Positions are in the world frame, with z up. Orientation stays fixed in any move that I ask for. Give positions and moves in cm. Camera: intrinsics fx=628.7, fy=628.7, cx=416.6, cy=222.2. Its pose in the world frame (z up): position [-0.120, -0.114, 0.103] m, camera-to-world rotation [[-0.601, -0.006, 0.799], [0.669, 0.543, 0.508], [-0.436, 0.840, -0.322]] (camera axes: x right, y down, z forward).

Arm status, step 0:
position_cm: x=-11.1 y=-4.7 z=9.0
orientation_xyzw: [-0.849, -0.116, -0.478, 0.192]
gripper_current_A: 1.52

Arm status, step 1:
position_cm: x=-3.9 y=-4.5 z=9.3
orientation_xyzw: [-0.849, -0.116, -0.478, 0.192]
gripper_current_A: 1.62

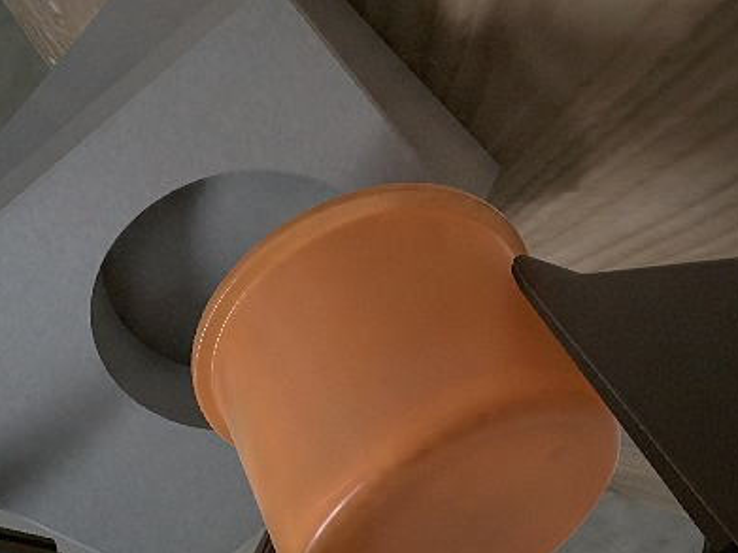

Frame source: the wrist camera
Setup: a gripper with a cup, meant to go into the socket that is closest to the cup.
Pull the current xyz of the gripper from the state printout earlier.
x=-3.9 y=-4.5 z=9.3
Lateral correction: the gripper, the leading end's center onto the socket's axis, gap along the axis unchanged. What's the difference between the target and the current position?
x=0.9 y=-0.6 z=1.8
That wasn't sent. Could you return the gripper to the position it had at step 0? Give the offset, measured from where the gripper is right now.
x=-7.2 y=-0.2 z=-0.3
